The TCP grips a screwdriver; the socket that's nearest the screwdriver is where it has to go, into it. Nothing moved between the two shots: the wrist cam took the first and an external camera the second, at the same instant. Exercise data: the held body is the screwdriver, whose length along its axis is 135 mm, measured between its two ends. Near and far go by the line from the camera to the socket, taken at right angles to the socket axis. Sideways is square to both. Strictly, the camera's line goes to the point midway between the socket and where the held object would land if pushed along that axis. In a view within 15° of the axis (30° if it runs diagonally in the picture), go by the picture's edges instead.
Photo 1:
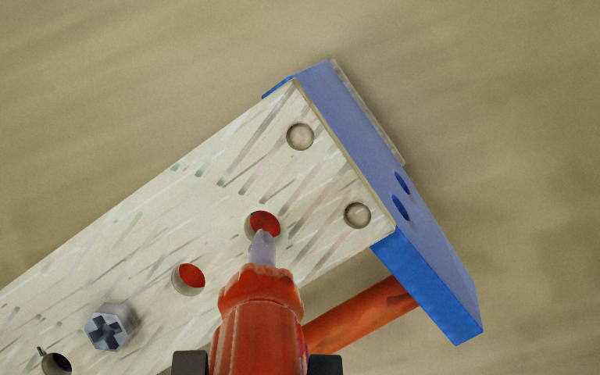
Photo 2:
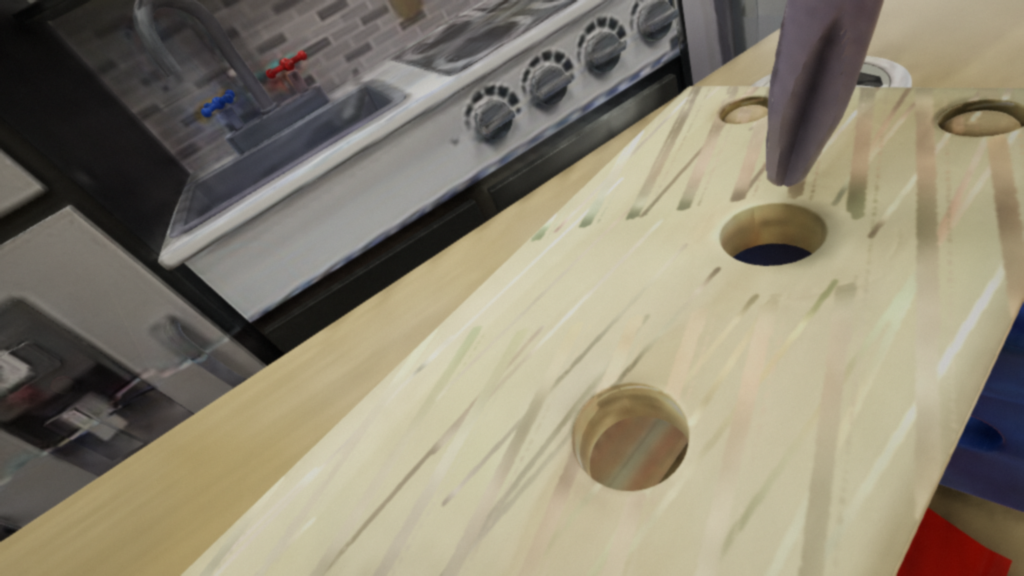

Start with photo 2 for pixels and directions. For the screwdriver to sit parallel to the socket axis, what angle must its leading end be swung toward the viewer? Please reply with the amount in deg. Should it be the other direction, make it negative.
-5.2
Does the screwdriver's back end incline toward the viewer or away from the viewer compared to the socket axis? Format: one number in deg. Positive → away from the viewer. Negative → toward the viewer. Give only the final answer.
5.2
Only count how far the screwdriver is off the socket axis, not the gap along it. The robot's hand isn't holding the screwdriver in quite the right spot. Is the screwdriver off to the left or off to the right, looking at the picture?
It's off to the right.
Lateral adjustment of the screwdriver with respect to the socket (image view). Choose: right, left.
Left
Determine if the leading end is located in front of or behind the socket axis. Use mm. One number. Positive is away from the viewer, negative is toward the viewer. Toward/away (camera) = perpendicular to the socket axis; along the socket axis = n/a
1.5
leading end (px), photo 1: [262, 234]
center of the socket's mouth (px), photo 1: [261, 228]
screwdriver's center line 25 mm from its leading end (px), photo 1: [262, 260]
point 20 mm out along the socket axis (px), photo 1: [249, 245]
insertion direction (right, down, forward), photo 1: [0.18, -0.25, 0.95]
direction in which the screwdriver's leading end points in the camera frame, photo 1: [-0.05, -0.28, 0.96]
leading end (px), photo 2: [782, 180]
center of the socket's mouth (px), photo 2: [770, 232]
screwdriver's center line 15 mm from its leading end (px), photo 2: [812, 75]
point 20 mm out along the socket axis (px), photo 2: [768, 117]
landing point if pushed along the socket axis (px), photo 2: [782, 225]
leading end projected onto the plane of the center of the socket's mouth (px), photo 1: [267, 227]
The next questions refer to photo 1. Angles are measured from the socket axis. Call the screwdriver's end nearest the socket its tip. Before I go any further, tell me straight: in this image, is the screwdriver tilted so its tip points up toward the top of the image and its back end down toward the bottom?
Yes
